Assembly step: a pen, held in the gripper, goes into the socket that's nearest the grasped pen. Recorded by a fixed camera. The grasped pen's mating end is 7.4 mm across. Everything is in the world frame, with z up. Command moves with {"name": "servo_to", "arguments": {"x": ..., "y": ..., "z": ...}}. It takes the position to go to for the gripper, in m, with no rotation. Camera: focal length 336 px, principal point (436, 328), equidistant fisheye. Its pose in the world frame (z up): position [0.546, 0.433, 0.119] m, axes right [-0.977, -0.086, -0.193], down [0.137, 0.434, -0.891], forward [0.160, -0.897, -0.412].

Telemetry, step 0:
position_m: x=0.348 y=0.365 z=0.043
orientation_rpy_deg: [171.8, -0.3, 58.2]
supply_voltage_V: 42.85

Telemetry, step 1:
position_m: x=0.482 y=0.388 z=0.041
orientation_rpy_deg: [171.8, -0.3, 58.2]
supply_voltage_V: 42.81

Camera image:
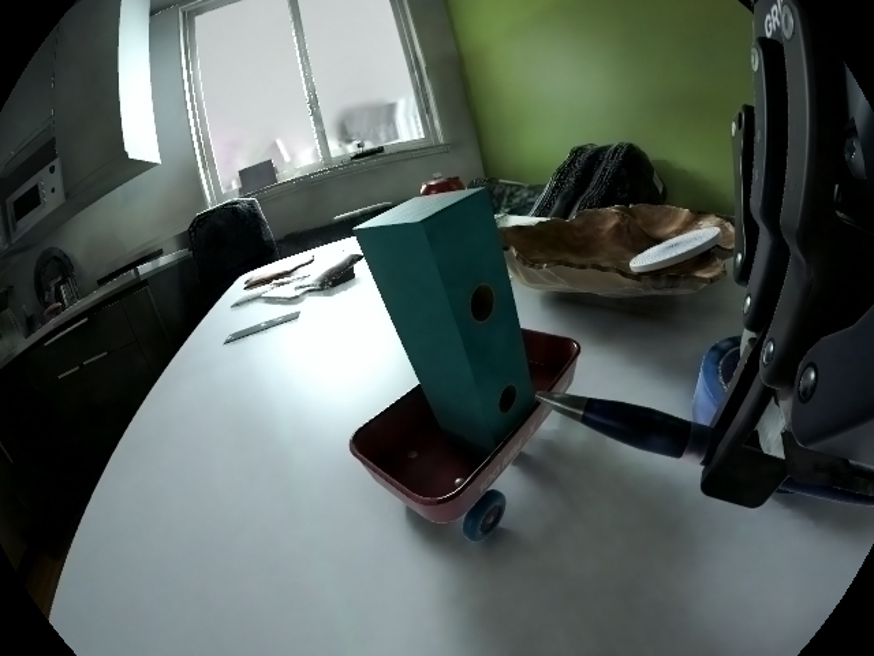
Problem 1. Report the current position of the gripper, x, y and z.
x=0.482 y=0.388 z=0.041
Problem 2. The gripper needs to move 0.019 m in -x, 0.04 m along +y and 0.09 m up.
{"name": "servo_to", "arguments": {"x": 0.463, "y": 0.428, "z": 0.131}}
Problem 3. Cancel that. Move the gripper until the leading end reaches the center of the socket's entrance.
{"name": "servo_to", "arguments": {"x": 0.490, "y": 0.381, "z": 0.036}}
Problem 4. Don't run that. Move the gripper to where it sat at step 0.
{"name": "servo_to", "arguments": {"x": 0.348, "y": 0.365, "z": 0.043}}
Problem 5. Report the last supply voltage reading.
42.81 V
